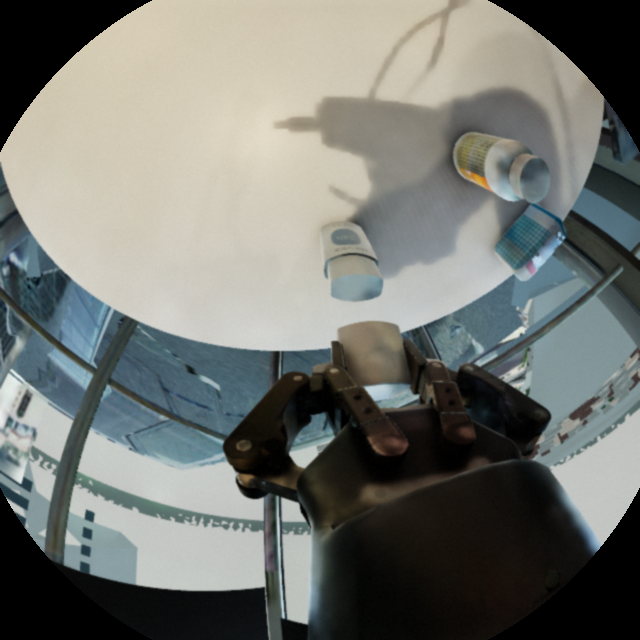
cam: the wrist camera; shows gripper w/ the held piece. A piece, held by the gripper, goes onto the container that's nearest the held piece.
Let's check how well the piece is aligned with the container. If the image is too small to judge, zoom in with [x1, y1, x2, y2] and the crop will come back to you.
[270, 230, 460, 420]
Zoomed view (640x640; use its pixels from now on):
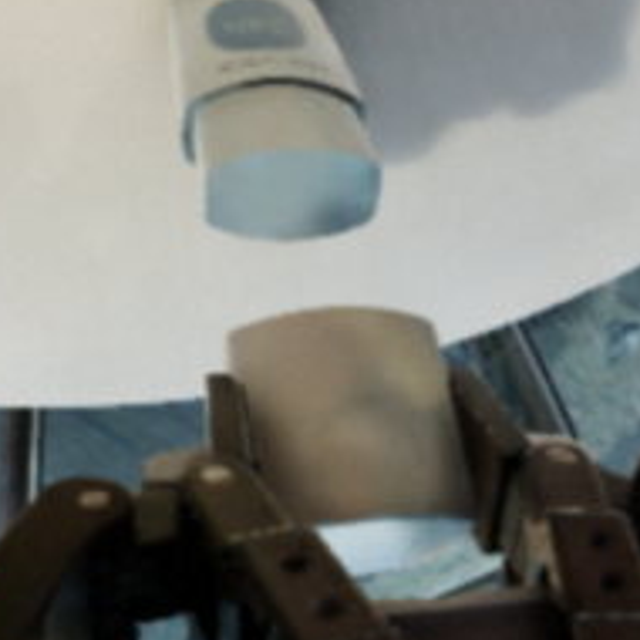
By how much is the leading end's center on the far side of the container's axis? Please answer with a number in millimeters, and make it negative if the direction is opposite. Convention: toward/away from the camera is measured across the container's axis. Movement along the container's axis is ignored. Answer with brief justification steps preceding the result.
Leading end at (328, 348), container at (293, 196)
Gap along the axis ≈ 27.4 mm
Pushed straight on, it lands at (306, 264)
Its miss has a component of 68.3 px farther from the camera
Scale that way ≈ 3.38 px/mm
Offset = 68.3 / 3.38 = 20.2 mm
Answer: 20.2
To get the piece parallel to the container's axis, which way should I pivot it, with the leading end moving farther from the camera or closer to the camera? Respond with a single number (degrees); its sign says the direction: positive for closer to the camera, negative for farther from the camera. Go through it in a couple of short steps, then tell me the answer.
If it were straight, the piece would be seen about 48° from end-on
It's seen about 56° from end-on
Its back end leans 56 - 48 = 8° farther from the camera, so its leading end points closer to the camera
Answer: -8
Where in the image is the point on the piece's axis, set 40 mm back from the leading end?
(355, 524)
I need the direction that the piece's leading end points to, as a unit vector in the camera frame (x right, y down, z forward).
[-0.03, -0.79, 0.61]
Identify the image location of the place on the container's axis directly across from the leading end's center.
(316, 280)
